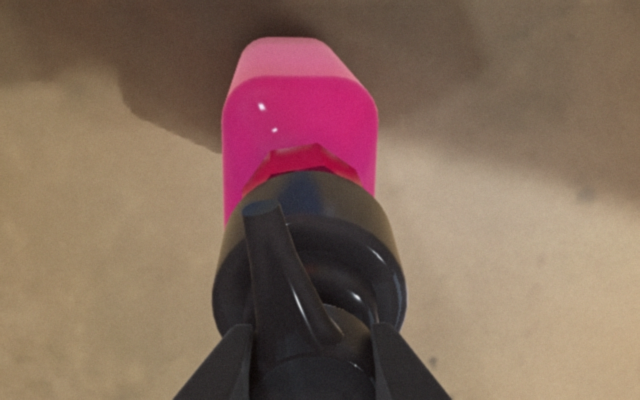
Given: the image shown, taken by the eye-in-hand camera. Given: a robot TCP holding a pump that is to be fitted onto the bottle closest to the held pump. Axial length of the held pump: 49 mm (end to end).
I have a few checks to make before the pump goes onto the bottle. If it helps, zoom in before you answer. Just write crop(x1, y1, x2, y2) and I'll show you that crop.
crop(80, 30, 450, 400)
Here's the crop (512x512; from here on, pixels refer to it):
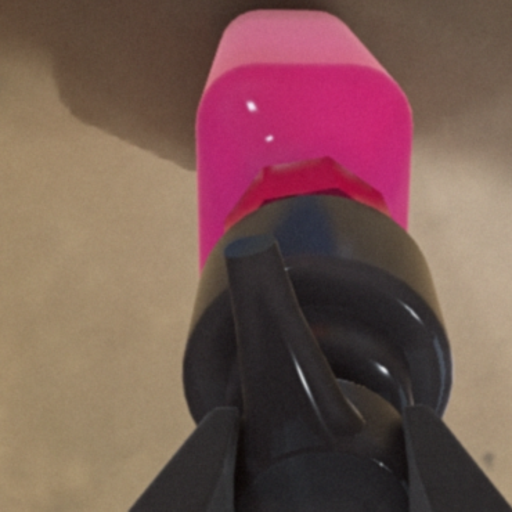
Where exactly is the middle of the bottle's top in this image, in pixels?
(315, 275)
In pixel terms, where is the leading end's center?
(316, 305)
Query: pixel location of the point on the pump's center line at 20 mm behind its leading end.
(318, 376)
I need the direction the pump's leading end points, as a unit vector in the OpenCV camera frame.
[-0.03, -0.40, 0.92]
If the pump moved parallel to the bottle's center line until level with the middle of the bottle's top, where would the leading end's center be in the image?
(311, 277)
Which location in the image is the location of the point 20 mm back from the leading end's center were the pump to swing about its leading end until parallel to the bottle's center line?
(325, 365)
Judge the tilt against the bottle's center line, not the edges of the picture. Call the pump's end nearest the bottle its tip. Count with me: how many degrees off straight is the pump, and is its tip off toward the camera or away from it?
4.2 degrees, toward the camera.
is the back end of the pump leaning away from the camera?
yes
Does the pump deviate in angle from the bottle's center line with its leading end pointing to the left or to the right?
Right
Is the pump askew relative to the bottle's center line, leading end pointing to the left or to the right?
Right
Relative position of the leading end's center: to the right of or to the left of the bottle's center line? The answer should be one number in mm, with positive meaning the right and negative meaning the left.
-0.6
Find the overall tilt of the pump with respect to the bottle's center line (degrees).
5.2
